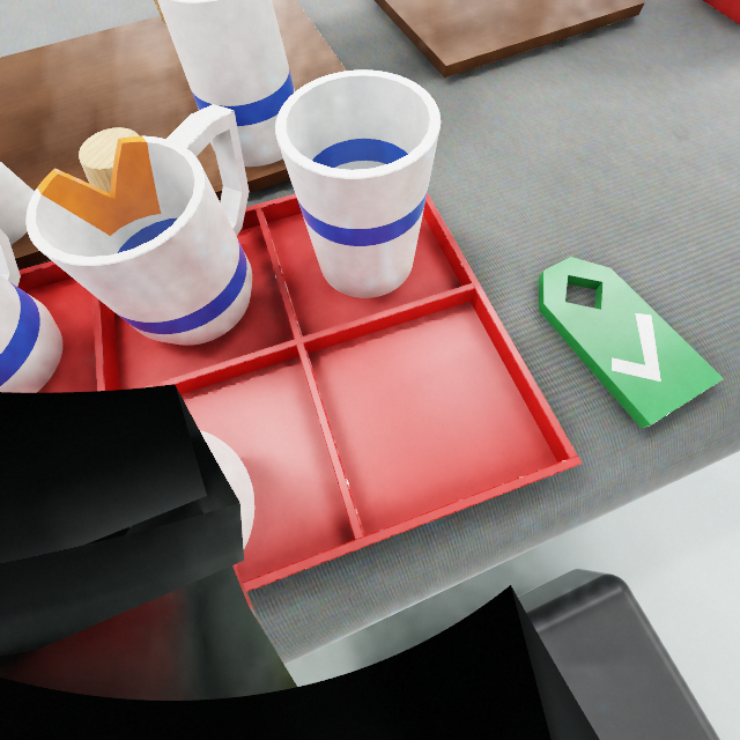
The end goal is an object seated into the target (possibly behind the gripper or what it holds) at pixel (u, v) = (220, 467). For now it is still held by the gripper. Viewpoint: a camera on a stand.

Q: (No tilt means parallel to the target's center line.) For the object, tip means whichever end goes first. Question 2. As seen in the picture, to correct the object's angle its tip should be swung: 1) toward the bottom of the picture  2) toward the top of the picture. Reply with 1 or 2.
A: 1
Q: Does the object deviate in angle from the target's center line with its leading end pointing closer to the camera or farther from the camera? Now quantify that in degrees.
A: Farther, 9 deg
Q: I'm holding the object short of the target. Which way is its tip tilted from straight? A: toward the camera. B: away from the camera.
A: B
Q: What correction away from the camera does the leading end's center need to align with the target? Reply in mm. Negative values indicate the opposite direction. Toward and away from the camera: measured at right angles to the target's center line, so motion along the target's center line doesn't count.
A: -5.3
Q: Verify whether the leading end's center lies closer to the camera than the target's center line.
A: No
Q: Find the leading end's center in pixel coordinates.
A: (168, 512)
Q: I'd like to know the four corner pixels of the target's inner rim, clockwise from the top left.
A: (104, 405), (296, 344), (356, 540), (118, 630)
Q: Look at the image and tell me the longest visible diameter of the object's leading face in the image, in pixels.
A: 189 px
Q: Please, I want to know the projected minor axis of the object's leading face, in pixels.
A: 166 px
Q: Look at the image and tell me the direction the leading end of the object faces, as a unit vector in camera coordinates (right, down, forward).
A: [-0.07, 0.21, 0.97]
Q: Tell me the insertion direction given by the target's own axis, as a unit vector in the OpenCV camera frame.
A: [0.03, 0.40, 0.92]
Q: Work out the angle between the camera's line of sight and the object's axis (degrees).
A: 24 deg
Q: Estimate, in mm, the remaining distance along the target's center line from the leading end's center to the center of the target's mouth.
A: 11.9 mm
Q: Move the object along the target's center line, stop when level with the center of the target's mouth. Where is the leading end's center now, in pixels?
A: (186, 514)
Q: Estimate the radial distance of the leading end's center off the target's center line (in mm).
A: 17.8 mm
